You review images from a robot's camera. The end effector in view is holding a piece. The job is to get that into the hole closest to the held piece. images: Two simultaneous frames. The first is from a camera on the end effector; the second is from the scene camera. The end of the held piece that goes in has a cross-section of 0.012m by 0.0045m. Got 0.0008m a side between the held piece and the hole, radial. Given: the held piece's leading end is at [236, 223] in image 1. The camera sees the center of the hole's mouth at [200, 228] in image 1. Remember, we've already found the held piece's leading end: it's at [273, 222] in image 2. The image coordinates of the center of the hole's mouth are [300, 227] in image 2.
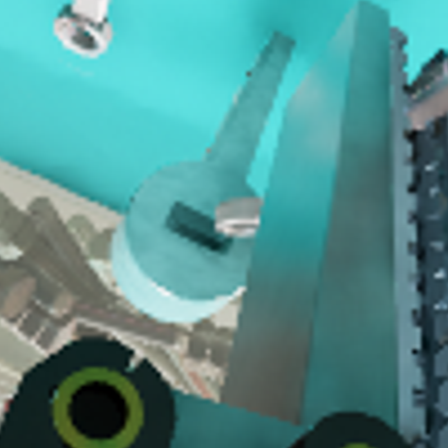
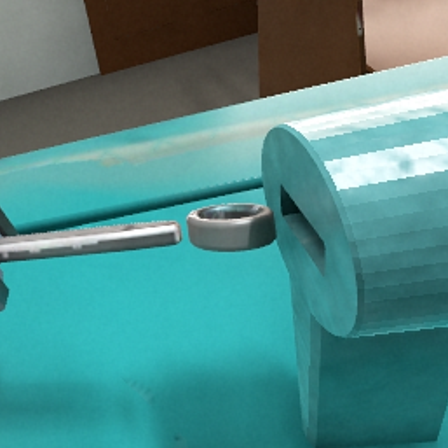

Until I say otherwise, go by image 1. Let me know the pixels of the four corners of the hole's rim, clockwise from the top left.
[174, 200], [237, 229], [225, 256], [162, 227]
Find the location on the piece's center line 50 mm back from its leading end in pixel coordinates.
[352, 146]
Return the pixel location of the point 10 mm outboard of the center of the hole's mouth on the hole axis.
[212, 212]
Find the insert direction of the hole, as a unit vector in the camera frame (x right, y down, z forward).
[-0.35, 0.38, 0.86]
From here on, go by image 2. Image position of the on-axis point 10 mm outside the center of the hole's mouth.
[223, 240]
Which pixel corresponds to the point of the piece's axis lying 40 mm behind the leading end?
[19, 247]
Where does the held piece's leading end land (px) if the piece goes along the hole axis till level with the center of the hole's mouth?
[283, 220]
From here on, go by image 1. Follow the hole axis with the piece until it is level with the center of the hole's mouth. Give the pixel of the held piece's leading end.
[234, 225]
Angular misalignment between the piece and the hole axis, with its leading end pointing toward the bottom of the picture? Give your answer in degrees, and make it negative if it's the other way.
-3.4
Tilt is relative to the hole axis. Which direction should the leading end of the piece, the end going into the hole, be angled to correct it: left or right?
right
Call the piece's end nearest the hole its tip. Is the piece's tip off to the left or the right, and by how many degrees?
The left, 4.0°
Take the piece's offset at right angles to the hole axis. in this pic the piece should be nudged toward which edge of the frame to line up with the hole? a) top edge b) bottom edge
b
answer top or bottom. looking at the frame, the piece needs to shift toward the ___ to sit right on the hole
bottom
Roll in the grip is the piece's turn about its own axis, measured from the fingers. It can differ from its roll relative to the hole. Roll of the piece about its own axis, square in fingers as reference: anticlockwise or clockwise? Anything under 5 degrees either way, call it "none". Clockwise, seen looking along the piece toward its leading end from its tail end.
Anticlockwise
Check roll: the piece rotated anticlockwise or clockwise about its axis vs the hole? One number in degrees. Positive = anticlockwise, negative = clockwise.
25.5
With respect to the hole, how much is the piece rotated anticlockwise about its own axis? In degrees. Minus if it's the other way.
25.5
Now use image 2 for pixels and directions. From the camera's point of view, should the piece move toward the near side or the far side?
Toward the near side.
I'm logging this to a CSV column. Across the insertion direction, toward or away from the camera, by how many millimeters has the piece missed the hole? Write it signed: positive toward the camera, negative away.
-6.9
